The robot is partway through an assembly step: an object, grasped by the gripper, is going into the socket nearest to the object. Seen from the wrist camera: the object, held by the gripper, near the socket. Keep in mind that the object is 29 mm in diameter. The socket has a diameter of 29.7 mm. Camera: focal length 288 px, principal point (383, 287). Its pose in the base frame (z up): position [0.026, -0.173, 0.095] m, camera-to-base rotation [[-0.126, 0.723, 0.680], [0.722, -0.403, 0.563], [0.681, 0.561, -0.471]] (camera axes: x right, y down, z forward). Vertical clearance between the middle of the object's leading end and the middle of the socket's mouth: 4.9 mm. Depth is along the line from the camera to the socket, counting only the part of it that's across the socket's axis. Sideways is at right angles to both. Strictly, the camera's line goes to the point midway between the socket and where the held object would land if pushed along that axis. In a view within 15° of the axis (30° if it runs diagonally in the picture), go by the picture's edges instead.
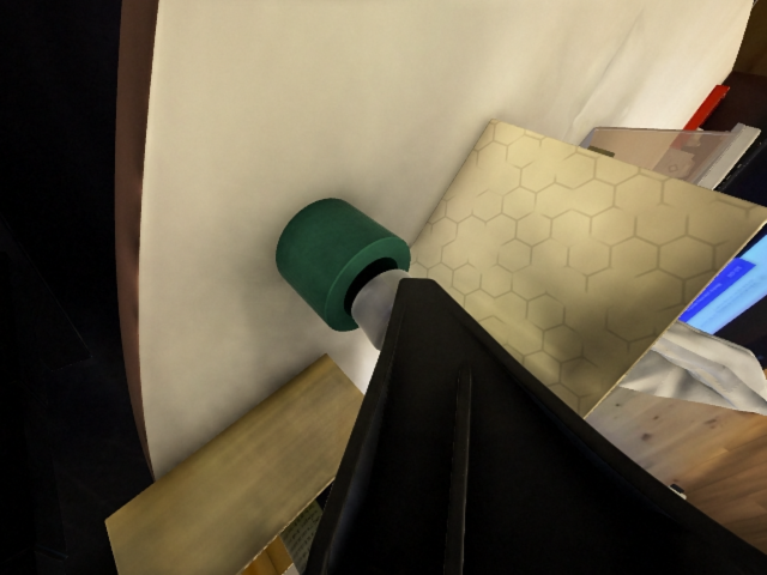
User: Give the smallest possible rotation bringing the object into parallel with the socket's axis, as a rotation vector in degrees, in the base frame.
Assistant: [-9, -1, 0]

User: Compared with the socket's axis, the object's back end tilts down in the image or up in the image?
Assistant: Down

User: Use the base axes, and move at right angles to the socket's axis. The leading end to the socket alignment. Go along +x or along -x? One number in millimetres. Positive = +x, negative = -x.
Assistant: -1.8

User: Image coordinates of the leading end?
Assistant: (381, 296)

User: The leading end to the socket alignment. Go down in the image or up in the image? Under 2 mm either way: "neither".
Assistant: neither

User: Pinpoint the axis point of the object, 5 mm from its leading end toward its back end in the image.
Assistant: (388, 304)

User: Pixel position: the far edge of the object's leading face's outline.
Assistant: (394, 308)

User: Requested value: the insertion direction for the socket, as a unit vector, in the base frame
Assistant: [0.00, 0.00, -1.00]

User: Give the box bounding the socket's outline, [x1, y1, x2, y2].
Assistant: [343, 257, 397, 316]

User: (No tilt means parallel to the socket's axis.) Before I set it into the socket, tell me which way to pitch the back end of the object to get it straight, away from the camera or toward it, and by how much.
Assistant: Away from the camera by 5°

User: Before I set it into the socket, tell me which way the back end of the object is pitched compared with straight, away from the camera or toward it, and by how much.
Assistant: Toward the camera by 5°

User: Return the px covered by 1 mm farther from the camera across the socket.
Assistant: 1.2

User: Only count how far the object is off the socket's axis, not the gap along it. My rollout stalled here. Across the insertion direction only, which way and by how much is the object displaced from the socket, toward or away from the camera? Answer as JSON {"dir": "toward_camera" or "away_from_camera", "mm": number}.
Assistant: {"dir": "away_from_camera", "mm": 2.0}

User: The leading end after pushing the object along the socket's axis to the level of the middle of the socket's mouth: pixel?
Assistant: (373, 290)

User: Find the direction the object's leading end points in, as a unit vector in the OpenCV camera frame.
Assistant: [-0.56, -0.63, 0.54]

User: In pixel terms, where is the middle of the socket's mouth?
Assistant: (372, 288)

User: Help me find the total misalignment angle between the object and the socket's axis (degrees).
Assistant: 9°
